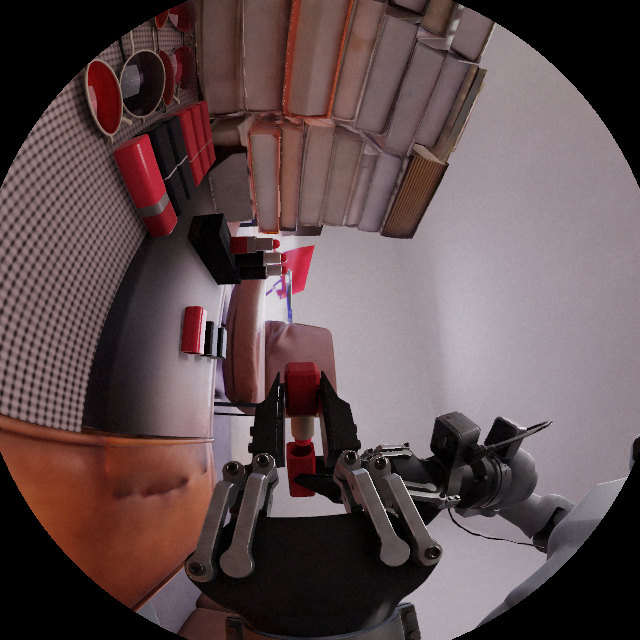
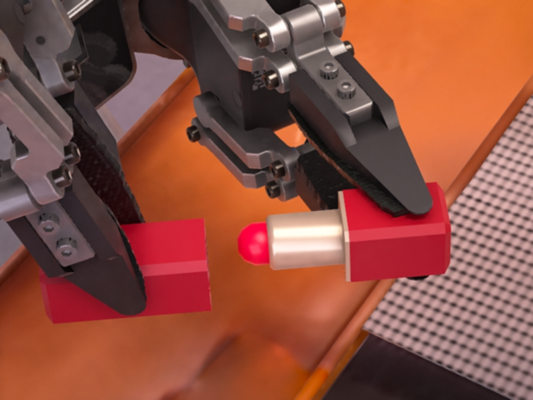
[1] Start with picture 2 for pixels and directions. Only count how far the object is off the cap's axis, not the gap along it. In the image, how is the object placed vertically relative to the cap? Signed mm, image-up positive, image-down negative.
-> +4.5 mm
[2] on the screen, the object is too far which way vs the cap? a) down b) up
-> b
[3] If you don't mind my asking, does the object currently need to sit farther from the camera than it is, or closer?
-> closer
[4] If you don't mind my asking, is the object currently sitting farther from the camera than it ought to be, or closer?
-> farther
